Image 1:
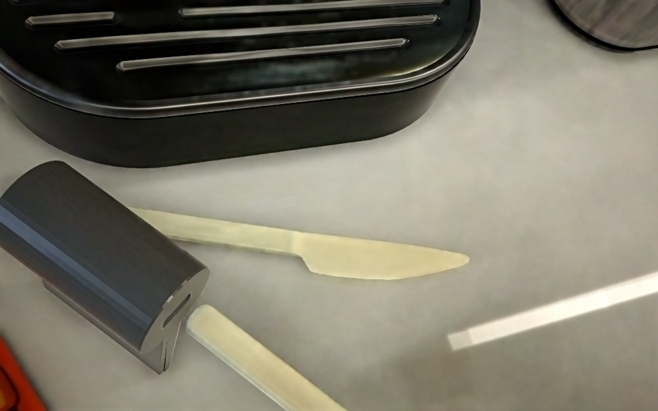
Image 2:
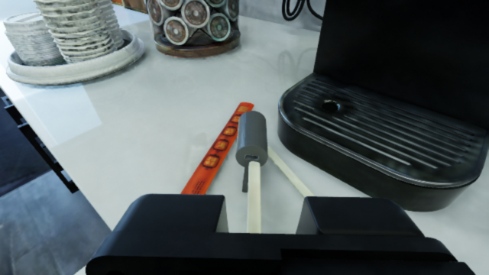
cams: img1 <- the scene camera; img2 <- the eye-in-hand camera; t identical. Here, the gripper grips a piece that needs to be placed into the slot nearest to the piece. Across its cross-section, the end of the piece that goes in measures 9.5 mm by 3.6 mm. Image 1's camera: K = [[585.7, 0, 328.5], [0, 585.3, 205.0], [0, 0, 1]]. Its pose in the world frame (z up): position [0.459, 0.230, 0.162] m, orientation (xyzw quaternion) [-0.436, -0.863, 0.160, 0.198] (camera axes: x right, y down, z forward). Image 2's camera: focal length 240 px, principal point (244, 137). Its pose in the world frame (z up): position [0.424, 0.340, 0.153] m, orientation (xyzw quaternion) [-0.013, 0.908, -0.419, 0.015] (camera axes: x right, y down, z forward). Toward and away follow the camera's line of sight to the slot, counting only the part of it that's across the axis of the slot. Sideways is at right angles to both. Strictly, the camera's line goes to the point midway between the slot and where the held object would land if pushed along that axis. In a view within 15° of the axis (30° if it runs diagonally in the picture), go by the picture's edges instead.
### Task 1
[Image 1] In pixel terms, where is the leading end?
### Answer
(192, 313)
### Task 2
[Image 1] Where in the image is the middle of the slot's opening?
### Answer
(176, 310)
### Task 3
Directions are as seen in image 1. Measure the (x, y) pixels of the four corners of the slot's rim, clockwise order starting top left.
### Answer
(191, 291), (189, 299), (162, 329), (163, 322)
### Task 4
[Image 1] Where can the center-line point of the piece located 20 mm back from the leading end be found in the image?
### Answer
(251, 359)
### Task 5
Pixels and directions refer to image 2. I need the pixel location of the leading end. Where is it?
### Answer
(254, 162)
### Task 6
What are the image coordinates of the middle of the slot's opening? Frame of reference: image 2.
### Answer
(251, 157)
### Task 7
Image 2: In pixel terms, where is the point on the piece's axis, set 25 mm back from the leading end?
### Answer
(254, 188)
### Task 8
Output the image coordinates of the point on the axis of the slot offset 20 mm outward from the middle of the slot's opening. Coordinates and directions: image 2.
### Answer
(251, 175)
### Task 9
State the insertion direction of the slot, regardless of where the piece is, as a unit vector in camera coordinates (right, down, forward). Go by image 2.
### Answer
[0.04, -0.65, 0.76]
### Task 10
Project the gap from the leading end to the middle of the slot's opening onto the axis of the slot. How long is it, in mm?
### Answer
3.3 mm
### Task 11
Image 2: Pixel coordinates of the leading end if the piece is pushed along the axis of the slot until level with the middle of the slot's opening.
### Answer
(254, 159)
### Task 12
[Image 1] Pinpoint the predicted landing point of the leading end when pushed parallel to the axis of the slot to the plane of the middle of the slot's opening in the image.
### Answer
(182, 306)
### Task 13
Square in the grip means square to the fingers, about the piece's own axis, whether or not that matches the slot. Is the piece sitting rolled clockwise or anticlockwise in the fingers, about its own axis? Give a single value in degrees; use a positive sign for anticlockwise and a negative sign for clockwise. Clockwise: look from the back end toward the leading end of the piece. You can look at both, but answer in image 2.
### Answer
-7.6
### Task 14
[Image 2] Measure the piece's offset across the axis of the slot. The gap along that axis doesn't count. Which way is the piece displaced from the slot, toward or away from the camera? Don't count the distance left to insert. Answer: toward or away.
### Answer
away
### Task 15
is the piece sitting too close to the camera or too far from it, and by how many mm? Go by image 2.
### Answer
too far from the camera, 2.2 mm
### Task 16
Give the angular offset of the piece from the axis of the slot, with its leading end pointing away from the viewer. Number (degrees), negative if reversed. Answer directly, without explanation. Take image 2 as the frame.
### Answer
-5.7
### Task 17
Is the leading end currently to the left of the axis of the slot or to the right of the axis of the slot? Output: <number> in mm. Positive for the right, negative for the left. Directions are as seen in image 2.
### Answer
2.3
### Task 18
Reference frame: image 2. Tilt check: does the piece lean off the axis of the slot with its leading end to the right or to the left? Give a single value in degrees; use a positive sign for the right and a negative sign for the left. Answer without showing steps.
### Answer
-0.1
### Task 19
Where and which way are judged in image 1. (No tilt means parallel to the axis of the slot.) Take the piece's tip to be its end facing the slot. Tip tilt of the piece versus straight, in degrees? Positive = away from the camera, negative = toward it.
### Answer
-5.6°
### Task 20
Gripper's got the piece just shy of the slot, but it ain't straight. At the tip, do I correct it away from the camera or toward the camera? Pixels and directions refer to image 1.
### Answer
Away
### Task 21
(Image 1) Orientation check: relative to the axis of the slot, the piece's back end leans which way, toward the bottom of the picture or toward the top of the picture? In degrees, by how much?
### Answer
1.2° down
